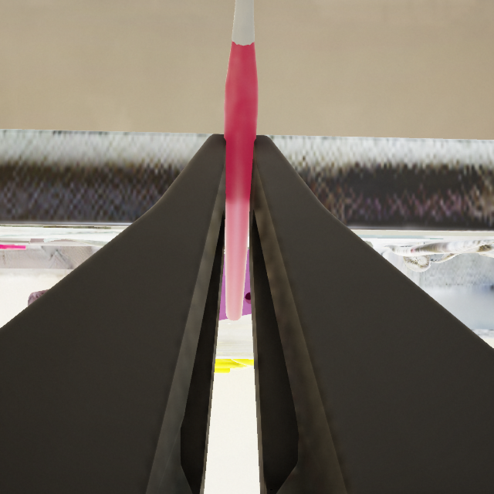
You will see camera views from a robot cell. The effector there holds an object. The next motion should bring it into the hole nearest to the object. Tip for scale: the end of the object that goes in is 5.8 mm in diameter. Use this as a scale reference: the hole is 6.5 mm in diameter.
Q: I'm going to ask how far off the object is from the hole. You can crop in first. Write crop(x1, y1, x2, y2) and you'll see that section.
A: crop(170, 250, 300, 380)
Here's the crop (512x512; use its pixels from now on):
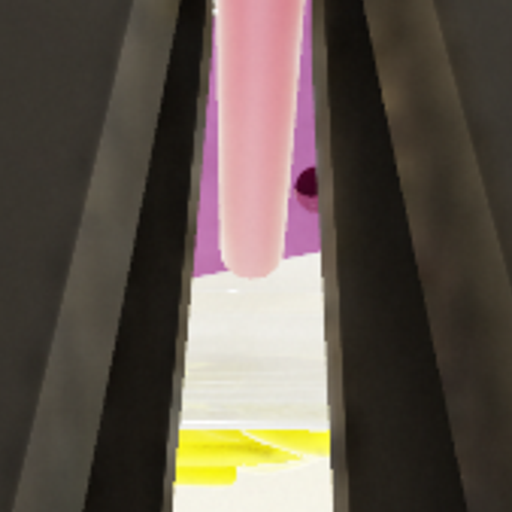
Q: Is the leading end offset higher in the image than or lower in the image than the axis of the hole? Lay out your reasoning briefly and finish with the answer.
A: Leading end at [251, 254], hole at [318, 189]
Gap along the axis ≈ 76.4 mm
Pushed straight in, it lands at [246, 170]
Its miss has a component of 19.0 px up in the image
Scale that way ≈ 7.52 px/mm
Offset = 19.0 / 7.52 = 2.5 mm
=> higher
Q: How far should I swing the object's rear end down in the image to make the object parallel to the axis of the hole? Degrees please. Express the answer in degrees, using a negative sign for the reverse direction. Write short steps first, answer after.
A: Leading end at [251, 254]
30 mm back along its center line: [257, 77]
If it were straight, that would be at [256, 318]
The difference has a component of 232.9 px up in the image
At about 14.3 px/mm, that's 232.9 / 14.3 = 16.3 mm
Its rear end leans asin(16.3 / 30) = 33° that way, so its leading end points down in the image
=> 33
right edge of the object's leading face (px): [283, 254]
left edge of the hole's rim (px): [294, 189]
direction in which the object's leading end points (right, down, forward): [-0.04, 0.56, 0.83]
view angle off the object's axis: 25°
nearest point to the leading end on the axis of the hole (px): [362, 282]
